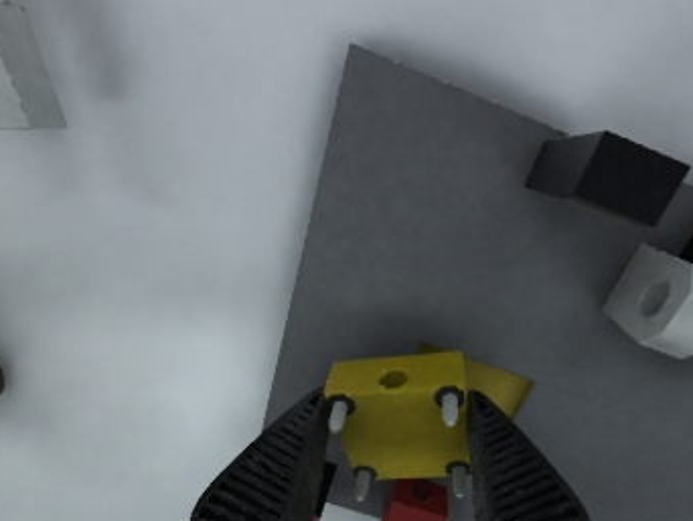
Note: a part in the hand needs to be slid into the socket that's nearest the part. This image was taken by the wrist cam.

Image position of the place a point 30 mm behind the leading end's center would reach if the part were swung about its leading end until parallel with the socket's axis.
x=400, y=450
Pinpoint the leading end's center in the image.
x=406, y=402
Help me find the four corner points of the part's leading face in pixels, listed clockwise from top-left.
x=334, y=360, x=461, y=349, x=469, y=438, x=362, y=444
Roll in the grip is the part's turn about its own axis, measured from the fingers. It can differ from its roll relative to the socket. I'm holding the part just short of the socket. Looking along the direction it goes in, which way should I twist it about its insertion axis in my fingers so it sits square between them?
Clockwise
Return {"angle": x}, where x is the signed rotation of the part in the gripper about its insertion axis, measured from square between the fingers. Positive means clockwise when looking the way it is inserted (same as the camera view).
{"angle": -9}
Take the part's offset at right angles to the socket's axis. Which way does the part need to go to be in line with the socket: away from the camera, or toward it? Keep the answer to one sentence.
It needs to go away from the camera.
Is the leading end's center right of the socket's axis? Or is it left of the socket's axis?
Left
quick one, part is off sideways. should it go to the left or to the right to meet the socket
to the right
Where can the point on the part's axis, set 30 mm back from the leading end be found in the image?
x=400, y=464
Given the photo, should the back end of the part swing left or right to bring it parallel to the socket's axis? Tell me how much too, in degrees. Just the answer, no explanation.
0°
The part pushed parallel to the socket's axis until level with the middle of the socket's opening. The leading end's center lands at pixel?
x=407, y=393
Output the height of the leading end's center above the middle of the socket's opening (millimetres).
6.9 mm
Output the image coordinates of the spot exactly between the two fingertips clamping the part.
x=400, y=384
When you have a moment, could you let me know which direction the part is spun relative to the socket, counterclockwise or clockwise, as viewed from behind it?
Counterclockwise
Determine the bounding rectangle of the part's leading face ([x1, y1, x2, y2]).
[334, 349, 469, 444]
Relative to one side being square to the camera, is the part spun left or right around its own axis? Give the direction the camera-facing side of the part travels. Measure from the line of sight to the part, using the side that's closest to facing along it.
Left
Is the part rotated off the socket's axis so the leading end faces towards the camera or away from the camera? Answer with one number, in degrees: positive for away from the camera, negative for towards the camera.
-12
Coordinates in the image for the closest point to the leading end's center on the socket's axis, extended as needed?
x=456, y=420
